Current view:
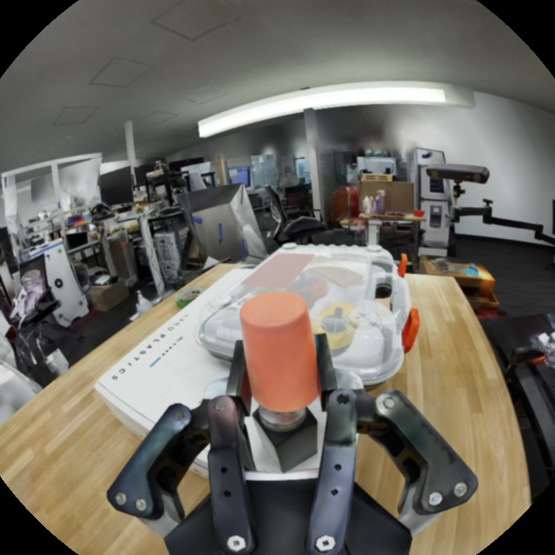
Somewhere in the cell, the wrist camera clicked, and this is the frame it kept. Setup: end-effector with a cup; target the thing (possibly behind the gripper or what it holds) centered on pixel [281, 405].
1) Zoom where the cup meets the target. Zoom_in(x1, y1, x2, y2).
zoom_in(200, 310, 400, 510)
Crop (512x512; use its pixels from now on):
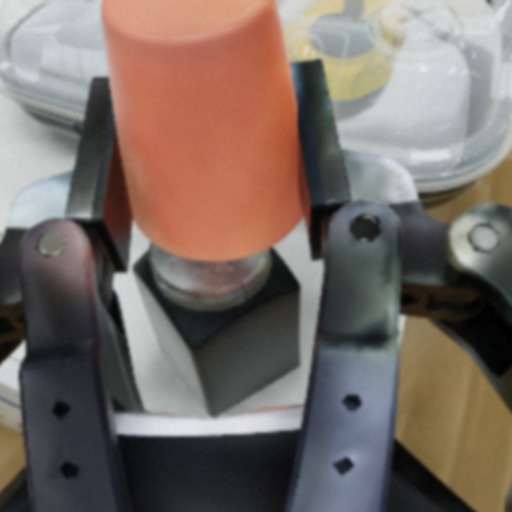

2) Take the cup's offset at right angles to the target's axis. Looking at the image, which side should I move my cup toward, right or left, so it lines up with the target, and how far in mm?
Left, 5 mm

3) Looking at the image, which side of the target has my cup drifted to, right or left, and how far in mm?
Right, 5 mm

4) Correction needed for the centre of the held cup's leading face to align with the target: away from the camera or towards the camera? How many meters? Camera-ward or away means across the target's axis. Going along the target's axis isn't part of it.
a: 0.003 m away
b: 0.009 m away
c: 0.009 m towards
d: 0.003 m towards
a

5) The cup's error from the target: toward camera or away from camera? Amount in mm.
Toward camera, 3 mm.

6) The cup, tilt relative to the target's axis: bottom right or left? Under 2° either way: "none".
none
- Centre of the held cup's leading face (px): (218, 189)
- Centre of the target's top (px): (207, 244)
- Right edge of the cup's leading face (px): (309, 172)
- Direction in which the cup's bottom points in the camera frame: [0.13, 0.91, 0.39]
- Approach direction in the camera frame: [0.11, 0.91, 0.39]
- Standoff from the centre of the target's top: 0.024 m
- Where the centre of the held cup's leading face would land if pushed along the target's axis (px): (227, 249)
